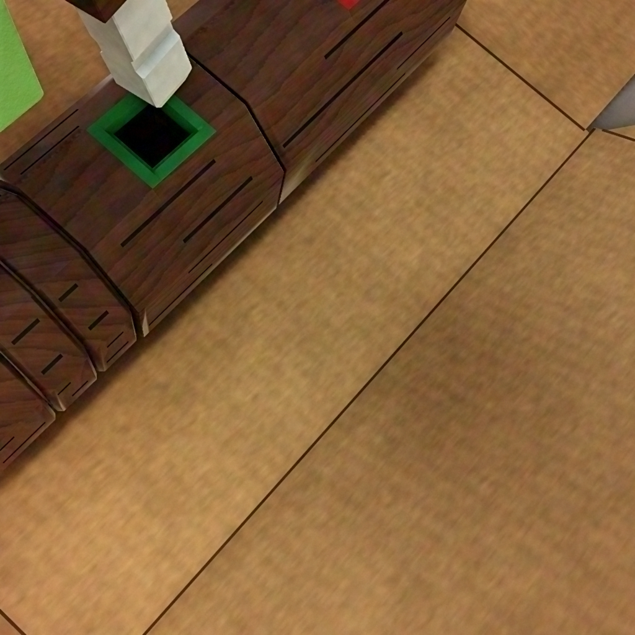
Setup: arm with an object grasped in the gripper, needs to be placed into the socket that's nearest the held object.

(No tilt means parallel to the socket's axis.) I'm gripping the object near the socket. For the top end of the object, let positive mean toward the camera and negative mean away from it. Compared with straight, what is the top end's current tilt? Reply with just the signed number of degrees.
-4
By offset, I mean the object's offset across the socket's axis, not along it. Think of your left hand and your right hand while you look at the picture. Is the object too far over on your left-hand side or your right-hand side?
It's too far over on the right-hand side.
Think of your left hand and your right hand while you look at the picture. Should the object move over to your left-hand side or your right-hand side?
It should move over to the left-hand side.
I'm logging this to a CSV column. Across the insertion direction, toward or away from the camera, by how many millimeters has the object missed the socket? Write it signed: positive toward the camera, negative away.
-3.3
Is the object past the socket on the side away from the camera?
Yes
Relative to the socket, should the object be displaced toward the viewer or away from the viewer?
Toward the viewer
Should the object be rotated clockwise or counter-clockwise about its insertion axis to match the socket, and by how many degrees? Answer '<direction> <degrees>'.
clockwise 5
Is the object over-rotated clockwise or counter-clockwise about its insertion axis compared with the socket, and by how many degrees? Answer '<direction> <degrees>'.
counter-clockwise 5
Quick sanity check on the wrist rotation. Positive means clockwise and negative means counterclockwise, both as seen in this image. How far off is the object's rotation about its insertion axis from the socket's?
-5°
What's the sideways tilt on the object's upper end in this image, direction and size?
Left, 14°
